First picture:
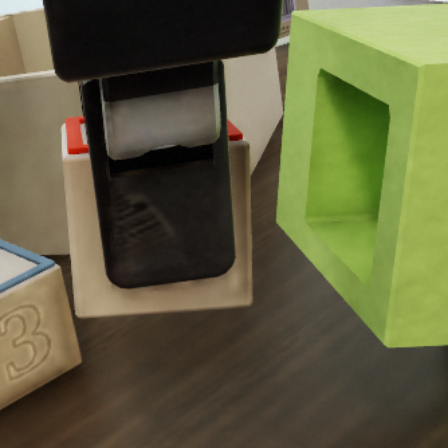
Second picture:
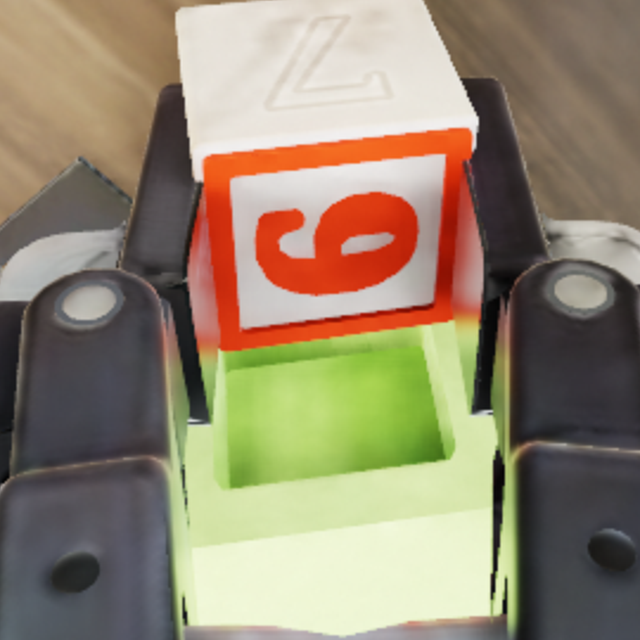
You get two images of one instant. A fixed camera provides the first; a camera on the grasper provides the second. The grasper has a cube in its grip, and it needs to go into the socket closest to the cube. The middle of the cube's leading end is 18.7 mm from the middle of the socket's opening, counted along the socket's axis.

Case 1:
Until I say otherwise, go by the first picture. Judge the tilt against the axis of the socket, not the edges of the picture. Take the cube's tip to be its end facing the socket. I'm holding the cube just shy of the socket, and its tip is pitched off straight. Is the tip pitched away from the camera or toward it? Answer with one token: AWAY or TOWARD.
TOWARD
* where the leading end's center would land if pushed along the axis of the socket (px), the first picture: (337, 194)
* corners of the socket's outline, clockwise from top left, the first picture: (318, 66), (391, 106), (369, 289), (304, 221)
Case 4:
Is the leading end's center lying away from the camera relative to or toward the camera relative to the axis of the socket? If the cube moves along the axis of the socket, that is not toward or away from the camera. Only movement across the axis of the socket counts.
away
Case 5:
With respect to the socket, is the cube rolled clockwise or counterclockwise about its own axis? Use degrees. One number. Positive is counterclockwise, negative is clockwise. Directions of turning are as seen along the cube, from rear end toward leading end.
4.3
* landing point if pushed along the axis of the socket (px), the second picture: (330, 348)
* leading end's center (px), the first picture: (234, 199)
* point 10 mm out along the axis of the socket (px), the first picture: (286, 174)
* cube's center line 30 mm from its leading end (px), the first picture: (68, 213)
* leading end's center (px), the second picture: (319, 258)
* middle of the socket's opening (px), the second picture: (325, 376)
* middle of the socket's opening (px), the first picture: (342, 171)
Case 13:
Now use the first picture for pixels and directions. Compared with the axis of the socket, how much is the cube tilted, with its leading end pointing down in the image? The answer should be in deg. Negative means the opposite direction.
-1.9
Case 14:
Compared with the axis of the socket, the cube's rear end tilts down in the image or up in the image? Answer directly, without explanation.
down
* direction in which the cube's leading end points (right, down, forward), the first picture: [0.99, -0.08, -0.09]
